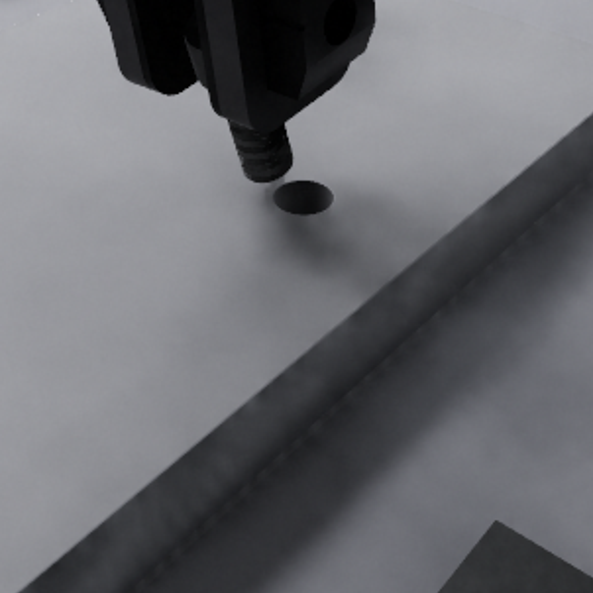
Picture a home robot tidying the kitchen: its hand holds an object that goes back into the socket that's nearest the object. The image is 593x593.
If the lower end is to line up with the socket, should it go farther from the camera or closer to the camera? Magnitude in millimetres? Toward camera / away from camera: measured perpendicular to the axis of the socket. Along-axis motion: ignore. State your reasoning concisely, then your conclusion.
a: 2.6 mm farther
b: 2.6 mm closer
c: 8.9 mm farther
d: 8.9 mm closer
Lower end at (268, 165), socket at (303, 196)
Gap along the axis ≈ 4.0 mm
Pushed straight in, it lands at (268, 187)
Its miss has a component of 9.6 px farther from the camera
Scale that way ≈ 3.73 px/mm
Offset = 9.6 / 3.73 = 2.6 mm
So: b
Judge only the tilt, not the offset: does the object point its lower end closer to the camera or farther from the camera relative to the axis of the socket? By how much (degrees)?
12° farther
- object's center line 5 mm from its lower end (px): (261, 142)
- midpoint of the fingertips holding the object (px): (232, 33)
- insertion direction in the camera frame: [0.01, 0.87, 0.50]
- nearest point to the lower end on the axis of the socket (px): (303, 174)
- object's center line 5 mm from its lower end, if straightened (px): (268, 137)
